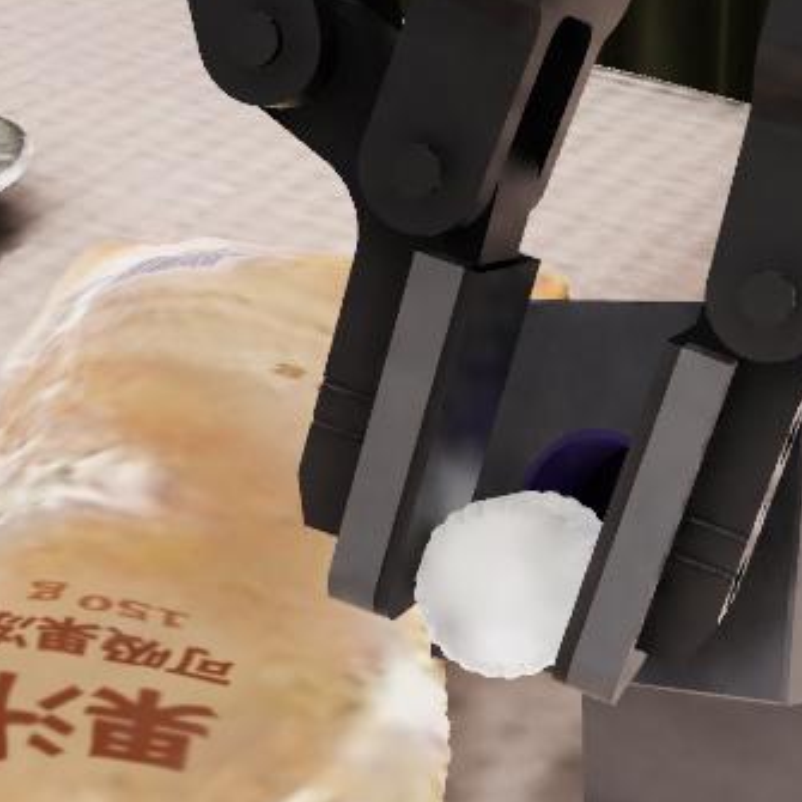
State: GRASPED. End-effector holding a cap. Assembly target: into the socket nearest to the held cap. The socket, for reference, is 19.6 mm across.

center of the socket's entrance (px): (592, 520)
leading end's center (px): (540, 572)
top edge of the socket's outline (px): (594, 437)
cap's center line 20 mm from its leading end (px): (500, 589)
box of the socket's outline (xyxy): [522, 437, 665, 603]
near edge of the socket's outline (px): (666, 521)
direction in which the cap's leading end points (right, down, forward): [0.08, -0.07, 0.99]
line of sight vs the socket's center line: 31.4 degrees
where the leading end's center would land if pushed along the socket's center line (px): (570, 571)

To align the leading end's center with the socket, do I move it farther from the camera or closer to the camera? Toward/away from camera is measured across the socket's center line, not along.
closer

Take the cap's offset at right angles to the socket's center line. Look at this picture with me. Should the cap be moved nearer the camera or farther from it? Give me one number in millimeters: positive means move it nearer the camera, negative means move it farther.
+3.0 mm

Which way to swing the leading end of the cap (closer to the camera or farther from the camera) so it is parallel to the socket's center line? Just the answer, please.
closer

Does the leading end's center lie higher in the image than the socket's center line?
no

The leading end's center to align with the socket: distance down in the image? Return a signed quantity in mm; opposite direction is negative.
-6.1

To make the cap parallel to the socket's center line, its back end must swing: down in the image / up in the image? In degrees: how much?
up, 4.4 degrees

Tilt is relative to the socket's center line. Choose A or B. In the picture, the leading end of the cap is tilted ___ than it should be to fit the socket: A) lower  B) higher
B
